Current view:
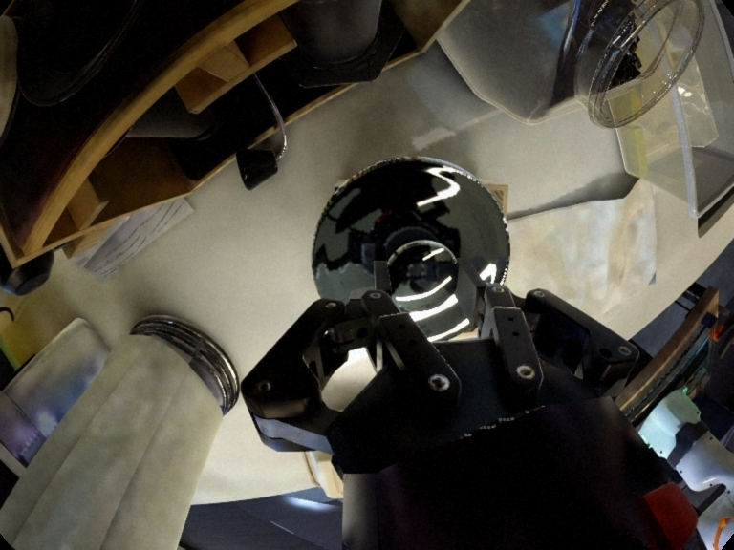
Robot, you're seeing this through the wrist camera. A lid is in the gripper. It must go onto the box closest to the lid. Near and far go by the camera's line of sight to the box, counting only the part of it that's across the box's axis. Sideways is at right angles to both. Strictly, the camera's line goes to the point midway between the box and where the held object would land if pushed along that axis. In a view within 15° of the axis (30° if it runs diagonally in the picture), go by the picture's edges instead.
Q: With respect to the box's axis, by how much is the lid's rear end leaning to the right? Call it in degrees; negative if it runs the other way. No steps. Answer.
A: -2
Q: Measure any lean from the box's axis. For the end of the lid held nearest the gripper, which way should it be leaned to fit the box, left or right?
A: right
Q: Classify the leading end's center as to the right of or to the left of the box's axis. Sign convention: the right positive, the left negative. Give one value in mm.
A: -2.6
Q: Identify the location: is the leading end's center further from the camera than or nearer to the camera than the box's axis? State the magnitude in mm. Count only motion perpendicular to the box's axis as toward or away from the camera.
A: nearer, 25.7 mm
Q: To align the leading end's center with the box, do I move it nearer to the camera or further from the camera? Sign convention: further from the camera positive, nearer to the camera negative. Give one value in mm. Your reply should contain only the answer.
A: 25.7
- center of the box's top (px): (425, 270)
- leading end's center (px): (411, 255)
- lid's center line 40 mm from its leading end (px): (422, 278)
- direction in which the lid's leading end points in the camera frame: [-0.01, -0.36, 0.93]
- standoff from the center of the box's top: 25.2 mm
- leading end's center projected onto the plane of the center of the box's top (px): (405, 244)
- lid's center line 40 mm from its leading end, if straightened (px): (425, 279)
